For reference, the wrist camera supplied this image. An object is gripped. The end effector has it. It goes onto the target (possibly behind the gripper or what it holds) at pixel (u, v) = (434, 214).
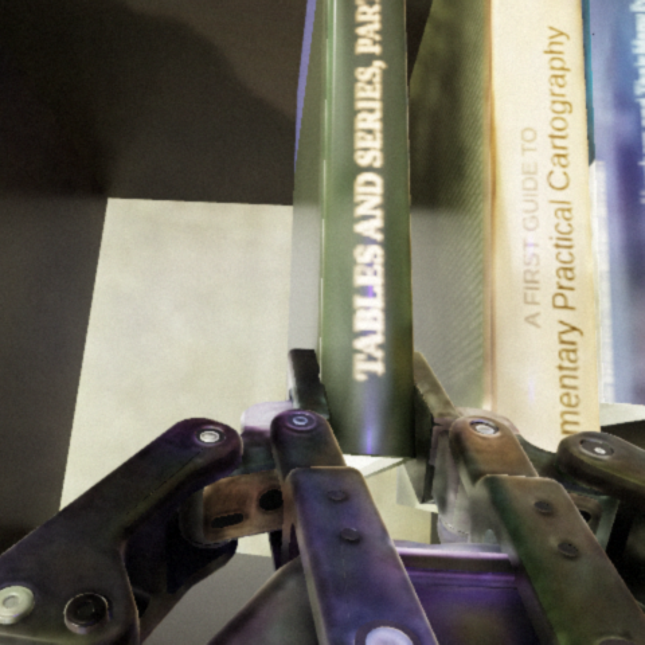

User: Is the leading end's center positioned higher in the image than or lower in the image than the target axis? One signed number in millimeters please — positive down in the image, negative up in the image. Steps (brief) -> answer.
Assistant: Leading end at (356, 190), target at (434, 214)
Gap along the axis ≈ 34.4 mm
Pushed straight on, it lands at (444, 194)
Its miss has a component of 20.7 px up in the image
Scale that way ≈ 2.48 px/mm
Offset = 20.7 / 2.48 = 8.3 mm
Answer: -8.3
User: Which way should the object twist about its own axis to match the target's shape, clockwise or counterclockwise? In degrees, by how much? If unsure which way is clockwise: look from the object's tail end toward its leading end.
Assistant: 4° clockwise
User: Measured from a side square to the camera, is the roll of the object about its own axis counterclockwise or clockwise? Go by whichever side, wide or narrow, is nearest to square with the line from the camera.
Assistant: Counterclockwise
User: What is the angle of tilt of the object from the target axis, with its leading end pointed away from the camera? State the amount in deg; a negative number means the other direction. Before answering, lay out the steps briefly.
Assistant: If it were straight, the object would be seen about 87° from end-on
It's seen about 82° from end-on
Its tail end leans 87 - 82 = 5° towards the camera, so its leading end points away from the camera
Answer: 5
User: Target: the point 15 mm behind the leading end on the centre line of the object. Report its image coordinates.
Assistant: (319, 189)
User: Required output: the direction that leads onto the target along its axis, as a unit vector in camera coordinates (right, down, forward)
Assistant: [0.99, 0.07, -0.15]
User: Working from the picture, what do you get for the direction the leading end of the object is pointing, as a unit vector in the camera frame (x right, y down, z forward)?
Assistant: [1.00, 0.05, -0.07]
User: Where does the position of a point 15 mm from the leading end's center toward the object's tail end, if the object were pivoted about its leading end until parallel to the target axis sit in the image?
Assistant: (319, 189)
